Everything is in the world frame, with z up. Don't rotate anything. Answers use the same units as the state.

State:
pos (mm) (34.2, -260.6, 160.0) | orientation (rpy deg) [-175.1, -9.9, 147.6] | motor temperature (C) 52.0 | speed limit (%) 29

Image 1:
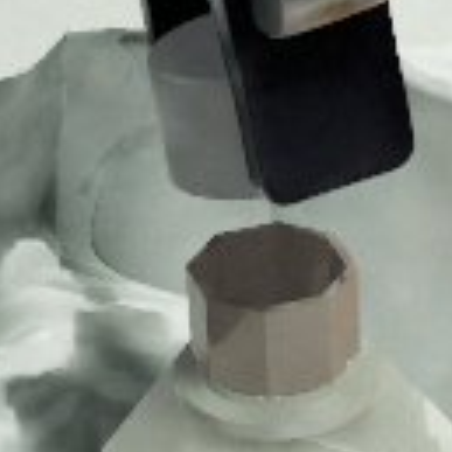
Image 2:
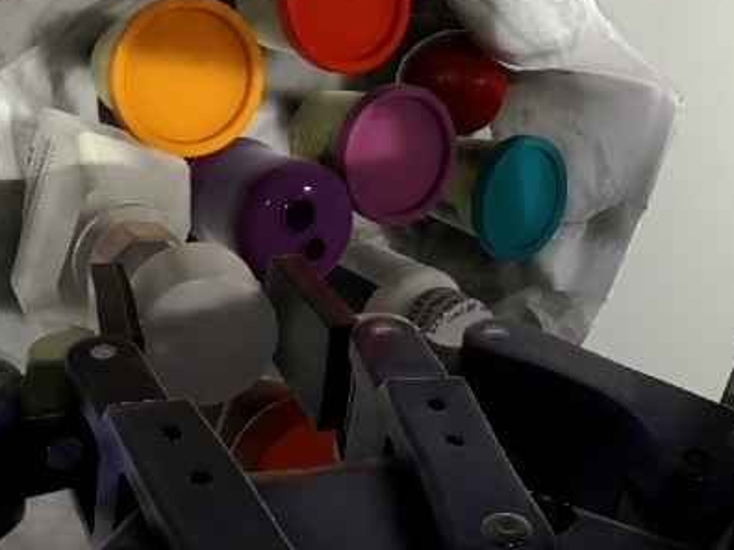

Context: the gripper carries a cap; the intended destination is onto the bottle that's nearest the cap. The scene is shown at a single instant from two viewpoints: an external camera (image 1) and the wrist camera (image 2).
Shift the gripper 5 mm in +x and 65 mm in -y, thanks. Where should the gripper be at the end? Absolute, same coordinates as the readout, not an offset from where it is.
(39.2, -325.6, 160.0)
